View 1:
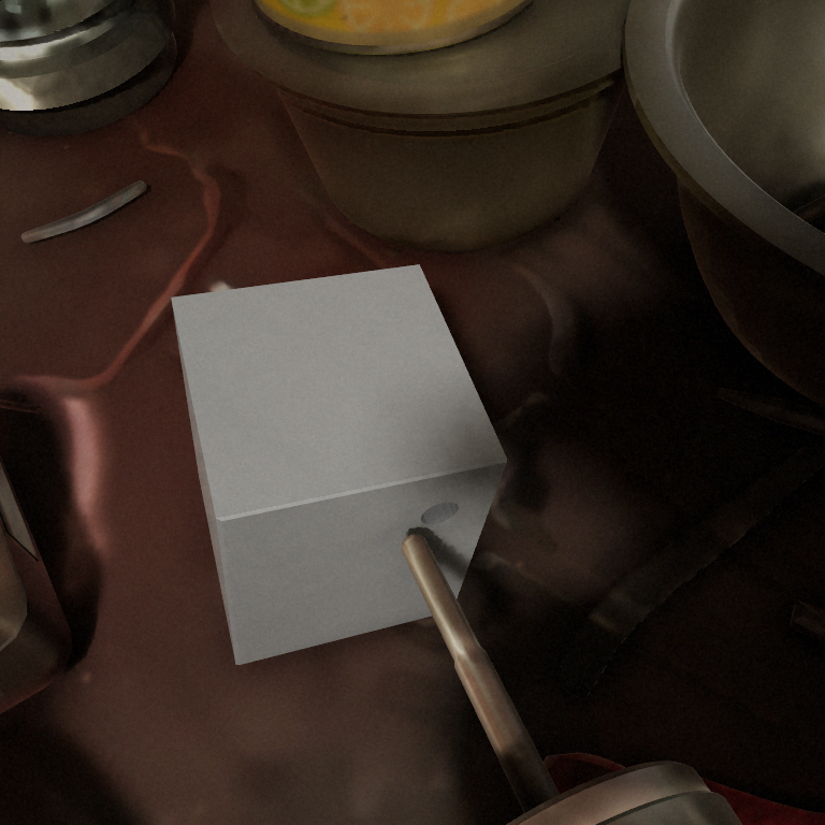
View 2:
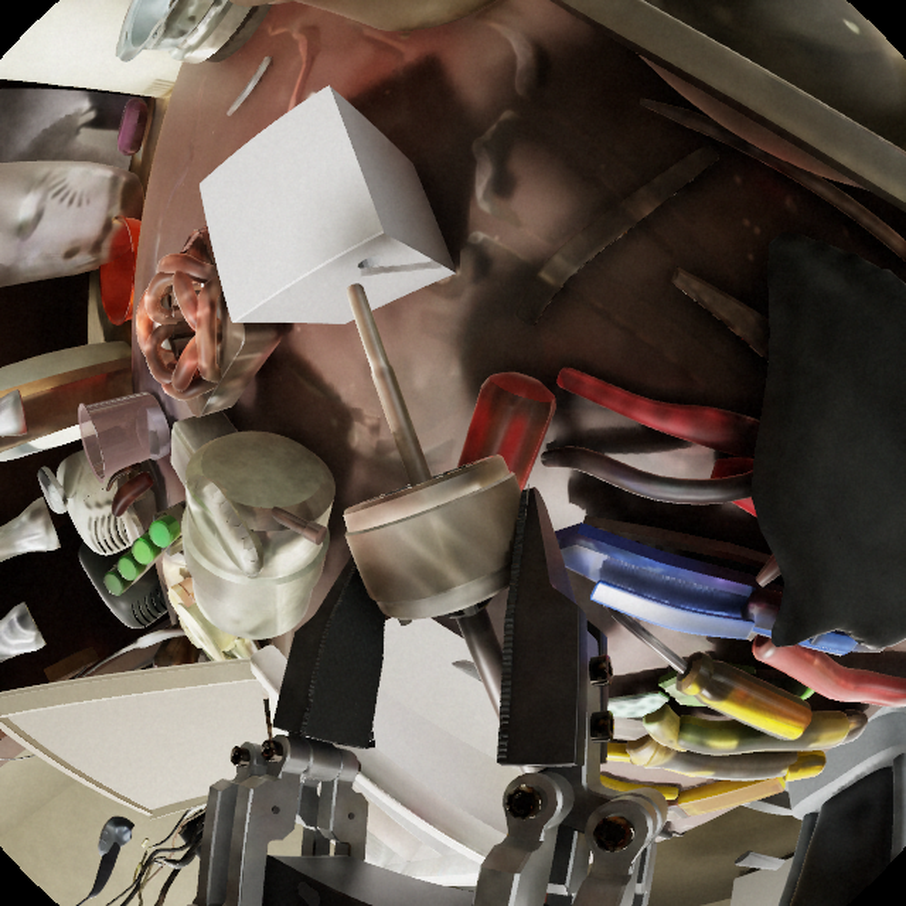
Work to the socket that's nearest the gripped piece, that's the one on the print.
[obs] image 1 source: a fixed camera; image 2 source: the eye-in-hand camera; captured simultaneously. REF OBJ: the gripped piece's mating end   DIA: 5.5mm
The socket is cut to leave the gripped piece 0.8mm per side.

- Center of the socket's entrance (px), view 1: [439, 513]
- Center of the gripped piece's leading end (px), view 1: [411, 541]
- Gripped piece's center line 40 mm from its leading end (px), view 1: [513, 747]
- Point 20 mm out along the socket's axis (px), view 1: [477, 612]
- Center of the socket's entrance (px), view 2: [370, 262]
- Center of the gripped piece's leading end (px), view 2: [354, 287]
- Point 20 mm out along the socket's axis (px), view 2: [395, 331]
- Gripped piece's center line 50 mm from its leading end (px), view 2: [415, 466]
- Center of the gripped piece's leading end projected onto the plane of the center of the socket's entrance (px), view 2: [349, 273]
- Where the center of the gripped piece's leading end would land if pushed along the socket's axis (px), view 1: [404, 520]

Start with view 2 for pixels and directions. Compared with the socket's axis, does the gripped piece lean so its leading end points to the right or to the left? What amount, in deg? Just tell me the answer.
Right, 0.5°

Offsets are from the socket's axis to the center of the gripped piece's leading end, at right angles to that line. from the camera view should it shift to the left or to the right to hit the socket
to the right

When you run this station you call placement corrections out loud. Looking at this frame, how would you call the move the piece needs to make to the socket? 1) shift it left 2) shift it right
2

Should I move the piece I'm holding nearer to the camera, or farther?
I should move it nearer.

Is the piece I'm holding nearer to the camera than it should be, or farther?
It's farther than it should be.

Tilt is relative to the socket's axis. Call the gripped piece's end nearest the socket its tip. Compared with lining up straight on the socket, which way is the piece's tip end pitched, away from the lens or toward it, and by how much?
Away from the lens, 10.3°

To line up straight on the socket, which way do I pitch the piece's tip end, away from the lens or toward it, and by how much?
Toward the lens, 10.3°

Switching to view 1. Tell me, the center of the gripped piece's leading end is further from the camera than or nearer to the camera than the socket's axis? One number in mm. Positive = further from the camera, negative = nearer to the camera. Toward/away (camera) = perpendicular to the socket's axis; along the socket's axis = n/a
-2

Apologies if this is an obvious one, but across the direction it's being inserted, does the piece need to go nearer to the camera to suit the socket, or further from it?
further
